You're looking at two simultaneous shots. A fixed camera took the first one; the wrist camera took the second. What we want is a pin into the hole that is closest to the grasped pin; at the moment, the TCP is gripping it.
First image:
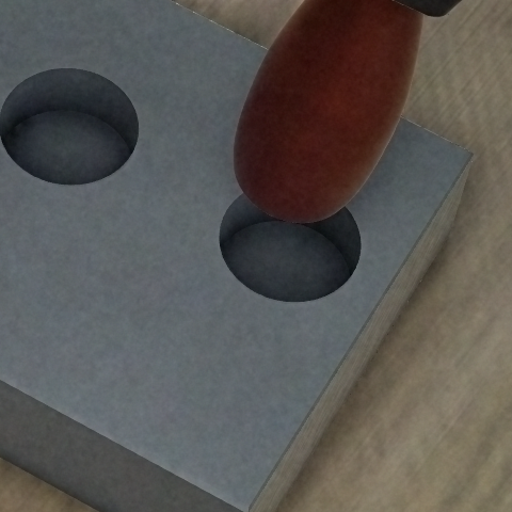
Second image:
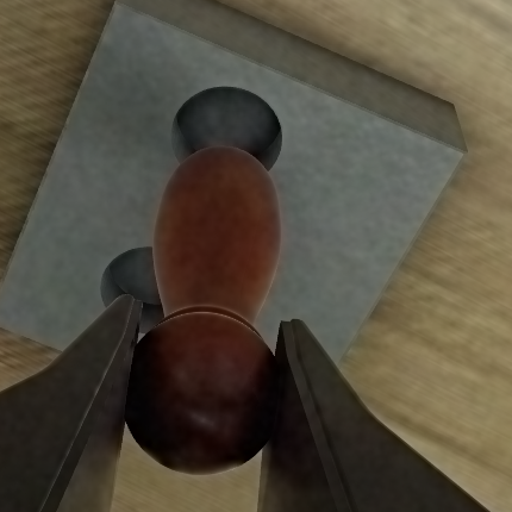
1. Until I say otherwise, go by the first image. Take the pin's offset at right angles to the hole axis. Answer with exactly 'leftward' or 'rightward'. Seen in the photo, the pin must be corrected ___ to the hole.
rightward

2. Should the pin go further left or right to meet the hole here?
right

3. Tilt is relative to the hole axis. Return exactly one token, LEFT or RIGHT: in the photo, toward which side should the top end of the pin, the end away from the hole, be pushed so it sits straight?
LEFT

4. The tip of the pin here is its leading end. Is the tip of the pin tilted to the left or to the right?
The tip is tilted to the left.

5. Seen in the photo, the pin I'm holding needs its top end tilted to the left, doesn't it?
Yes
